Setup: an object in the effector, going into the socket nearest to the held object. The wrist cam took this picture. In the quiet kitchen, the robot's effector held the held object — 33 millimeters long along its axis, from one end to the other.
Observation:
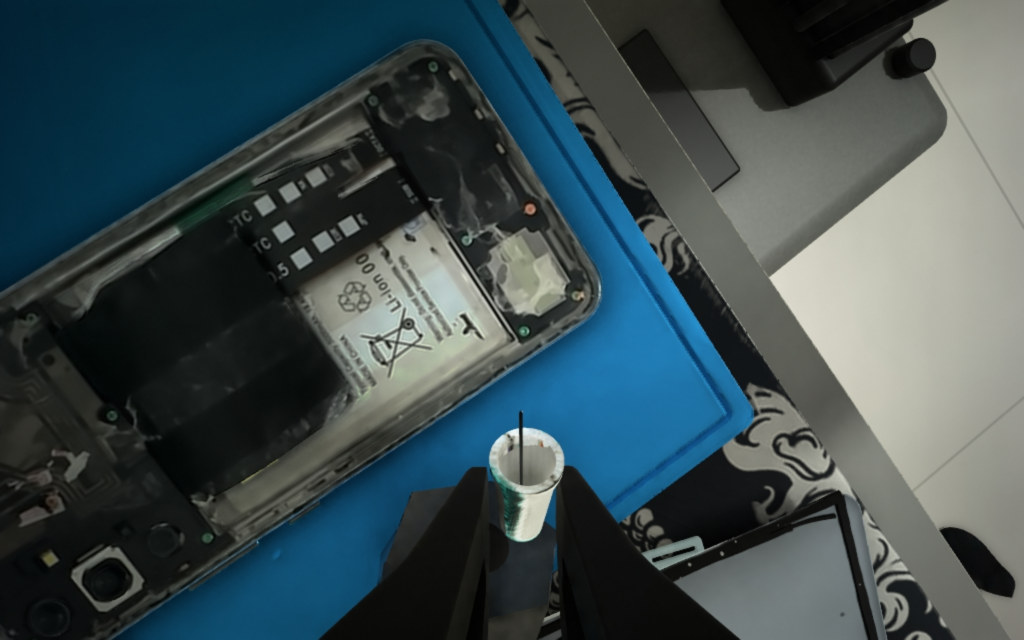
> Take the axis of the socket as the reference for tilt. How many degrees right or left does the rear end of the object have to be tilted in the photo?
6.8° right.

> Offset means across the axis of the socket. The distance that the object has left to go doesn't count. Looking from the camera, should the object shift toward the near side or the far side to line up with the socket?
Near side

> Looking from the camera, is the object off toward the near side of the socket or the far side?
Far side

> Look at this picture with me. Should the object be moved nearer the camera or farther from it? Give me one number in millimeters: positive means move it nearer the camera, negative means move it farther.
+1.6 mm

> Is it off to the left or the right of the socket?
right

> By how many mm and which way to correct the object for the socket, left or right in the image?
6.8 mm left

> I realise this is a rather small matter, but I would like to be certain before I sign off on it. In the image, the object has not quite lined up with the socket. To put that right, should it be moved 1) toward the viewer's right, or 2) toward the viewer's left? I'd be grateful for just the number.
2

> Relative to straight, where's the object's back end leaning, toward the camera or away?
It's leaning toward the camera.
